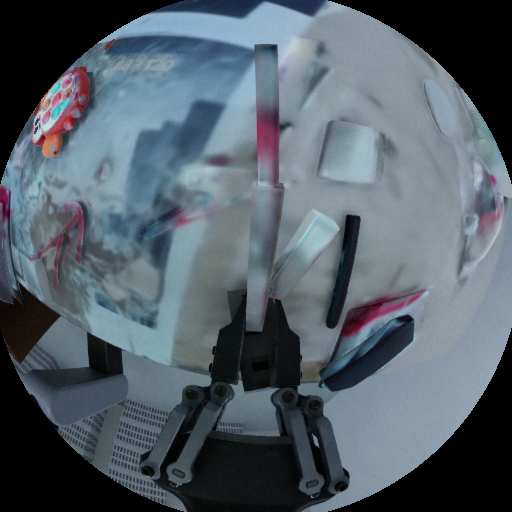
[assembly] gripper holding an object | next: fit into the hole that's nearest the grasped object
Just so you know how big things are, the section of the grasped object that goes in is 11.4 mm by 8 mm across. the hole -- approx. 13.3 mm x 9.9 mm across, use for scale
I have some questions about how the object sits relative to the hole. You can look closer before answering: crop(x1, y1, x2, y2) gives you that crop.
crop(220, 260, 320, 360)
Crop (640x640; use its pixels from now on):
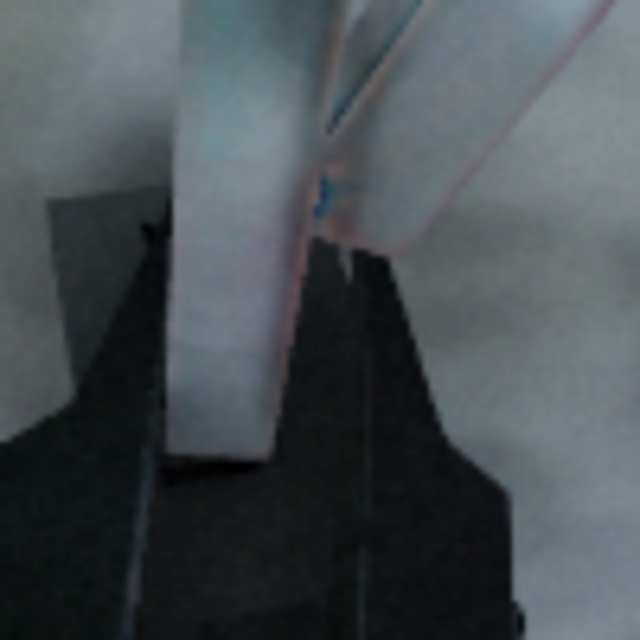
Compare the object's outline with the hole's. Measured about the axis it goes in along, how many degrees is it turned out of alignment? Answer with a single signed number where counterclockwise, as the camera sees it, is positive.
-14 degrees
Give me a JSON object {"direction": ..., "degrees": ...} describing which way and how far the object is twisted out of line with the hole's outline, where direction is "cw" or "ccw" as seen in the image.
{"direction": "cw", "degrees": 14}
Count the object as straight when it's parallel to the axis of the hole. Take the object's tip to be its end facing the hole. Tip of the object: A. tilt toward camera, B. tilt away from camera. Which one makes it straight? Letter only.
B
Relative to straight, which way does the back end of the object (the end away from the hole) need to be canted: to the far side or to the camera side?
Camera side
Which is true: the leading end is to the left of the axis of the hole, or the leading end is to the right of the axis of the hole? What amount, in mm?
0.1 mm right
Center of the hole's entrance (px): (217, 435)
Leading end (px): (218, 424)
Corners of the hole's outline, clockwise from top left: (147, 404), (267, 384), (288, 465), (164, 487)
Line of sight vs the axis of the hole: 23°
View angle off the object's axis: 30°
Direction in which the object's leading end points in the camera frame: [-0.04, 0.79, 0.62]
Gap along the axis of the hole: 1.6 mm
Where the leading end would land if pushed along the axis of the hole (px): (218, 430)
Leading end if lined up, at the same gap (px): (217, 429)
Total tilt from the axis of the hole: 7°
